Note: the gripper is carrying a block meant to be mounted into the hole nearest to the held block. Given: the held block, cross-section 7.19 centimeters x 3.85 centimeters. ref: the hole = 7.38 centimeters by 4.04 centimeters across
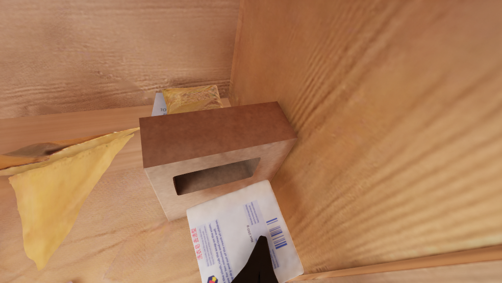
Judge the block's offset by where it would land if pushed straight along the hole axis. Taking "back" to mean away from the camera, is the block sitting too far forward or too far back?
too far back

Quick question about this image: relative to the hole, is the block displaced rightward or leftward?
It's displaced rightward.

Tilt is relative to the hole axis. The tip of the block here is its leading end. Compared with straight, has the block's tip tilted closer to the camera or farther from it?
Closer to the camera.
